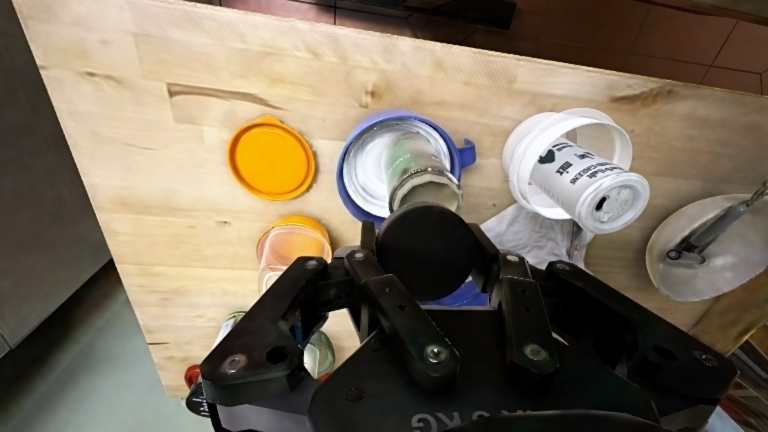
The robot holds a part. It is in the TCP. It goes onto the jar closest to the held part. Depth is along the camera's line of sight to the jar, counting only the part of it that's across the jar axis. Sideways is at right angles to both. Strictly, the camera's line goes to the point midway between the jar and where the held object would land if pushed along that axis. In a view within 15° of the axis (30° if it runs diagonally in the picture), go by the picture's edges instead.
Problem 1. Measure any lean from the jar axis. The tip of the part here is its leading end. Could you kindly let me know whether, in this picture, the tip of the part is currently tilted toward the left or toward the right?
The tip is tilted toward the left.
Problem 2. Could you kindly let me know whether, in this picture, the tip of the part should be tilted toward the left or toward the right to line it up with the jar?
The tip should be tilted toward the right.
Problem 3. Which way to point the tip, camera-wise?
Toward the camera.
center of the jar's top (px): (429, 210)
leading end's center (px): (422, 247)
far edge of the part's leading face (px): (438, 288)
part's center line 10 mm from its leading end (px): (425, 253)
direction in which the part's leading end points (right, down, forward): [-0.06, -0.19, 0.98]
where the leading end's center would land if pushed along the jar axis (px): (411, 213)
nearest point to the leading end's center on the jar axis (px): (443, 244)
